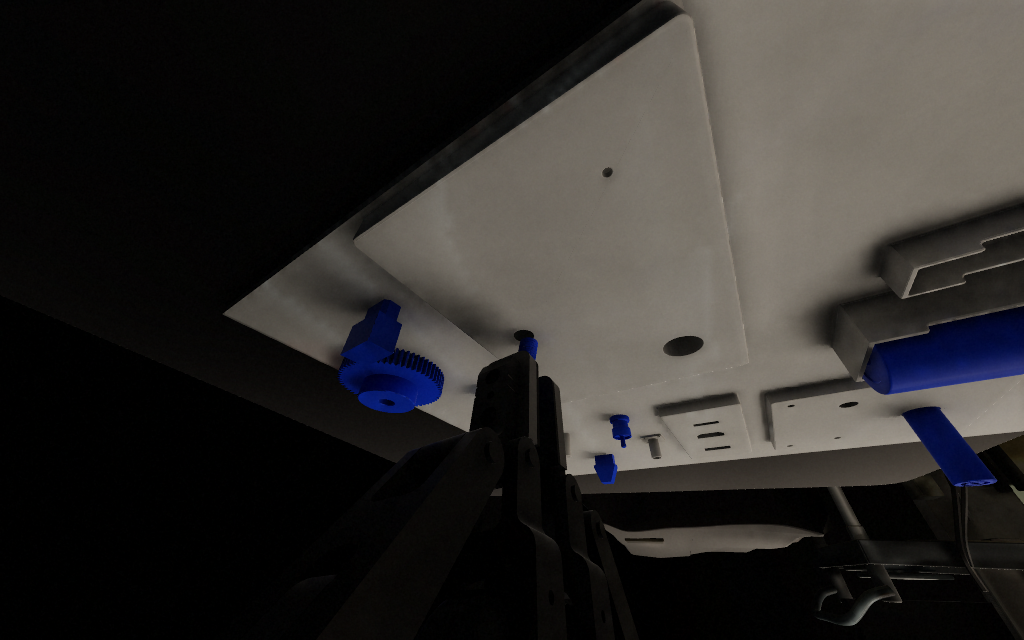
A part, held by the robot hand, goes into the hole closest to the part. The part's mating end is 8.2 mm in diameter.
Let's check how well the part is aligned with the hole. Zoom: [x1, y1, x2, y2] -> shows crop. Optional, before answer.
[470, 300, 570, 400]
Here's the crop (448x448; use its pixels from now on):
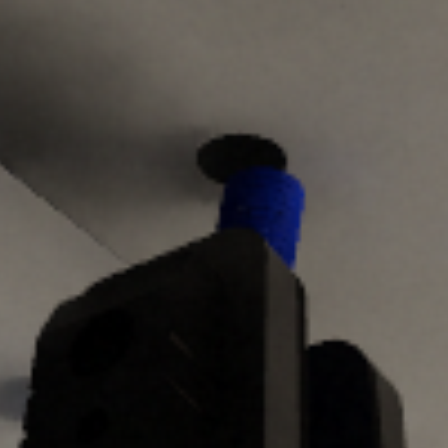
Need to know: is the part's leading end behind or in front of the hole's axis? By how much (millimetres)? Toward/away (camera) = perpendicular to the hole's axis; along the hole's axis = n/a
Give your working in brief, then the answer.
Leading end at [264, 191], hole at [241, 161]
Gap along the axis ≈ 1.9 mm
Pushed straight in, it lands at [264, 176]
Its miss has a component of 14.5 px away from the viewer
Scale that way ≈ 5.62 px/mm
Offset = 14.5 / 5.62 = 2.6 mm
=> behind, 2.6 mm
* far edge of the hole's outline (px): [240, 186]
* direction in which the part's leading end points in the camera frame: [0.18, -0.73, 0.66]
